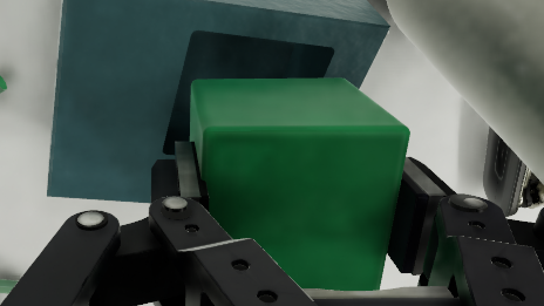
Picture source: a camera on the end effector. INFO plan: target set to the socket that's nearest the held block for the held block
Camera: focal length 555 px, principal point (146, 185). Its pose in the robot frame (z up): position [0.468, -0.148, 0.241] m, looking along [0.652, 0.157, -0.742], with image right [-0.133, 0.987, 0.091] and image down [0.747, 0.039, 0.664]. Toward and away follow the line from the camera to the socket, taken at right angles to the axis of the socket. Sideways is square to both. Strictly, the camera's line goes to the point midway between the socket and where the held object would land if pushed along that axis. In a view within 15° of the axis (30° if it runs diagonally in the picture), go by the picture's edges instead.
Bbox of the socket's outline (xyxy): [161, 29, 336, 164]

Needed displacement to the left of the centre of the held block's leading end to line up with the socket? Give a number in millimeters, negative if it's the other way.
0

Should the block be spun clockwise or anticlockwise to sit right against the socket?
clockwise

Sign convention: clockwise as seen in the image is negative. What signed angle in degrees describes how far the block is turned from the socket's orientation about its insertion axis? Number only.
10

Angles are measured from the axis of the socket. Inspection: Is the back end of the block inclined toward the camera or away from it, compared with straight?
The back end is inclined 18° toward the camera.

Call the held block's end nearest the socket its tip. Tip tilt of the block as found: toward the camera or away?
As found, the tip is tilted 18° away from the camera.

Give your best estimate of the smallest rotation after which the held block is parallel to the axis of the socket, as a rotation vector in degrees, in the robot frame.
[-8, 16, 0]
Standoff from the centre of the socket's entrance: 21 mm
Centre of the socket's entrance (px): (243, 104)
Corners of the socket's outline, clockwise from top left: (192, 29), (336, 48), (285, 164), (161, 154)
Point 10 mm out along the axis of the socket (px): (250, 120)

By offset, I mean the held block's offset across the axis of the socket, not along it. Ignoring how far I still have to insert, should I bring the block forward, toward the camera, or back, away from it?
I should bring it forward.

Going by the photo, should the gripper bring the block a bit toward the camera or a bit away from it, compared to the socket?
A bit toward the camera, 6 mm.
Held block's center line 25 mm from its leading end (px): (277, 181)

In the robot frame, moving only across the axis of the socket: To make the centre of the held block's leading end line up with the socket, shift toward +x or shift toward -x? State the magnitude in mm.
5 mm -x
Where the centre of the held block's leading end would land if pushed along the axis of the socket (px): (248, 115)
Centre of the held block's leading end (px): (262, 150)

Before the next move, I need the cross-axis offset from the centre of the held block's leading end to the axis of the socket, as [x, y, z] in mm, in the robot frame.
[-4.8, -3.0, 0.0]

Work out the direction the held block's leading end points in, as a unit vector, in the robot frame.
[0.28, 0.14, -0.95]
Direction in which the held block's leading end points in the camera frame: [0.01, -0.42, 0.91]
